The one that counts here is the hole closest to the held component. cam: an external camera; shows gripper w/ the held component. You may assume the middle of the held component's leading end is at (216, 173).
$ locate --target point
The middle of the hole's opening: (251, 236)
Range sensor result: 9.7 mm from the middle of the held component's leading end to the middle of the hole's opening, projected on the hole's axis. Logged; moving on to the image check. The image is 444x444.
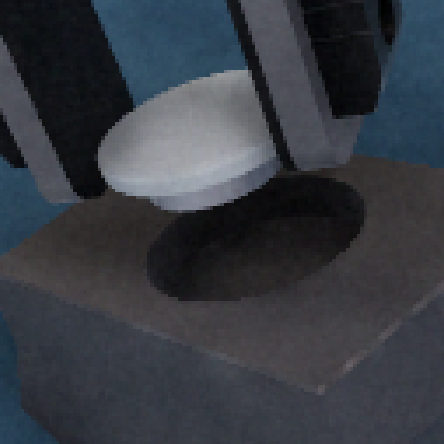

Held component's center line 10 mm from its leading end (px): (194, 109)
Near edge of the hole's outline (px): (270, 291)
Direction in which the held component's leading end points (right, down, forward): [0.39, 0.80, 0.46]
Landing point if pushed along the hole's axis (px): (236, 231)
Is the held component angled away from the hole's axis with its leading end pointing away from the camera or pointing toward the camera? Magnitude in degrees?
Toward, 1 degree
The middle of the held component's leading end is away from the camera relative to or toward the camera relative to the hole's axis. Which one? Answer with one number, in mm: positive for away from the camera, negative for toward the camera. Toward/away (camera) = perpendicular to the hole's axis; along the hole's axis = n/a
3
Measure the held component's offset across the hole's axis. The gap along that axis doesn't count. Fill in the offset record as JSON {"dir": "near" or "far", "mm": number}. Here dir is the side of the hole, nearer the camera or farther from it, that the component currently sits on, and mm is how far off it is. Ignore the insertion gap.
{"dir": "far", "mm": 3}
